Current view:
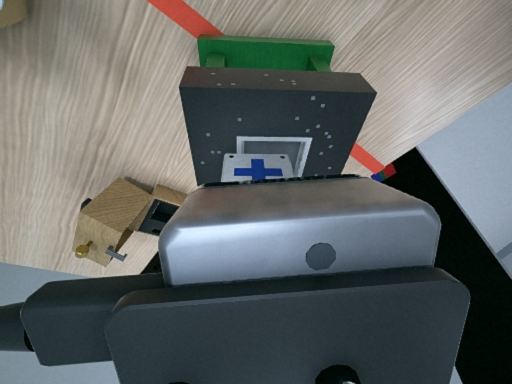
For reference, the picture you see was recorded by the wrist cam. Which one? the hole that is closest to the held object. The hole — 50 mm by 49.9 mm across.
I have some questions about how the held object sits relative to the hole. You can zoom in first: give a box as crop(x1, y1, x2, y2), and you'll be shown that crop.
crop(170, 80, 320, 230)
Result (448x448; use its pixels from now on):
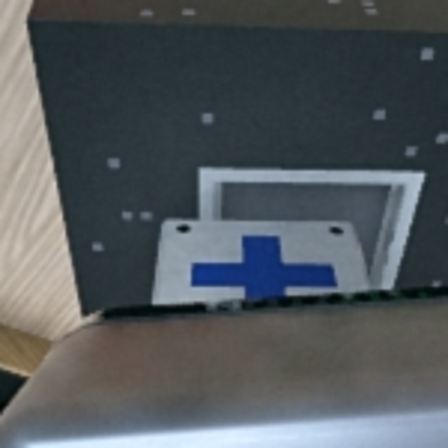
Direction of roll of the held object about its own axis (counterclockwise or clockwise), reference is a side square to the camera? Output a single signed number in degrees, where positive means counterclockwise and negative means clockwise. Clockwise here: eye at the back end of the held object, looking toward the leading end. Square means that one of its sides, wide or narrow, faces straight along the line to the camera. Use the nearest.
-5
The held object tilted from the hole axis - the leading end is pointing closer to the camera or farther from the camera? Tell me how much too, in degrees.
7° farther
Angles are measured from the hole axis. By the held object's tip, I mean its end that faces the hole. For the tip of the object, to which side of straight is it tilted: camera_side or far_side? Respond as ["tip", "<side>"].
["tip", "far_side"]
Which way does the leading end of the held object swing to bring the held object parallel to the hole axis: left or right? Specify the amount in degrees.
0°
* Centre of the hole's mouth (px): [301, 256]
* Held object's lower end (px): [255, 294]
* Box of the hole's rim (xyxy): [212, 182, 406, 317]
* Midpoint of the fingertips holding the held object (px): [261, 323]
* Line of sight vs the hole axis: 42°
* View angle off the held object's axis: 38°
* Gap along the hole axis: 14.5 mm
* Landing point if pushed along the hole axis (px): [252, 258]
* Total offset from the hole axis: 13.9 mm
